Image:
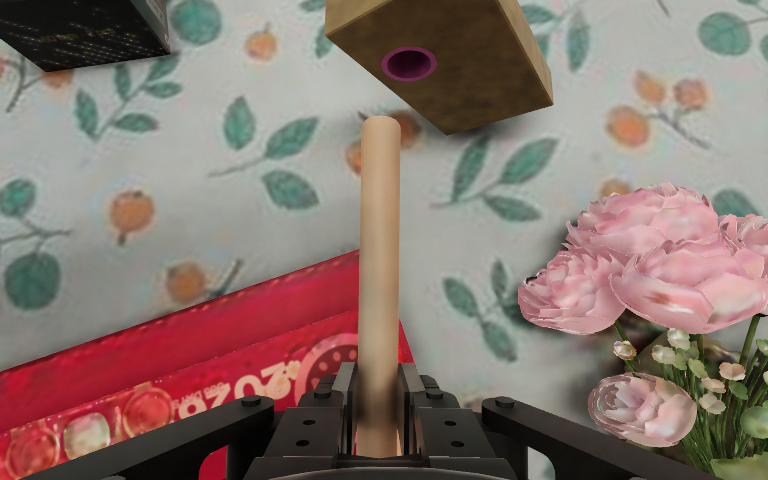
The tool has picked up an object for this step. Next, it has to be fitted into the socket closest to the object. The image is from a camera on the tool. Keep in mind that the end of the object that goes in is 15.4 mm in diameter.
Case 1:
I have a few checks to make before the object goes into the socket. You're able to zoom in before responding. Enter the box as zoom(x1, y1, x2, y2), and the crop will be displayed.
zoom(170, 0, 510, 340)
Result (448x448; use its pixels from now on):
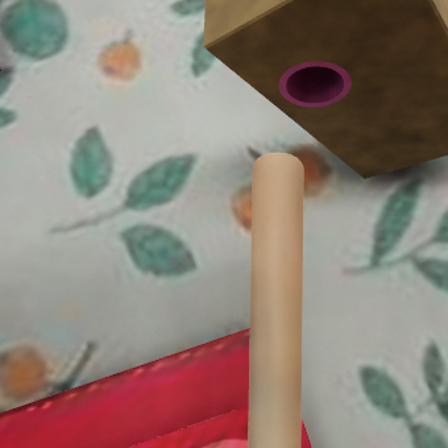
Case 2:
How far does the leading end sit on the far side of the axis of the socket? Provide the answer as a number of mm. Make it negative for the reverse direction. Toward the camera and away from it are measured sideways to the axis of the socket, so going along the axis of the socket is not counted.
-10.7
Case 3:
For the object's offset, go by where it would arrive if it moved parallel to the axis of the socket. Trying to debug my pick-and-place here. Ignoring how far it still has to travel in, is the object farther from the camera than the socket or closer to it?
Closer
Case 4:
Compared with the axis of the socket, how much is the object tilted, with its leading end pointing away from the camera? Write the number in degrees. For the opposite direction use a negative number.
-7.5
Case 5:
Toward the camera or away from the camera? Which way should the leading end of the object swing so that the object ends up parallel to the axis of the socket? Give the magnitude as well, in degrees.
Away, 7.5 degrees
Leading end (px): (278, 155)
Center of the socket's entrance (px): (314, 85)
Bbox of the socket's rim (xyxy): [285, 66, 343, 103]
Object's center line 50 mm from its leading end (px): (276, 321)
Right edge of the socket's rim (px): (344, 85)
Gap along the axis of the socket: 30.7 mm
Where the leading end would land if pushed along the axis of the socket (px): (278, 64)
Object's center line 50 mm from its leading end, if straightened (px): (277, 319)
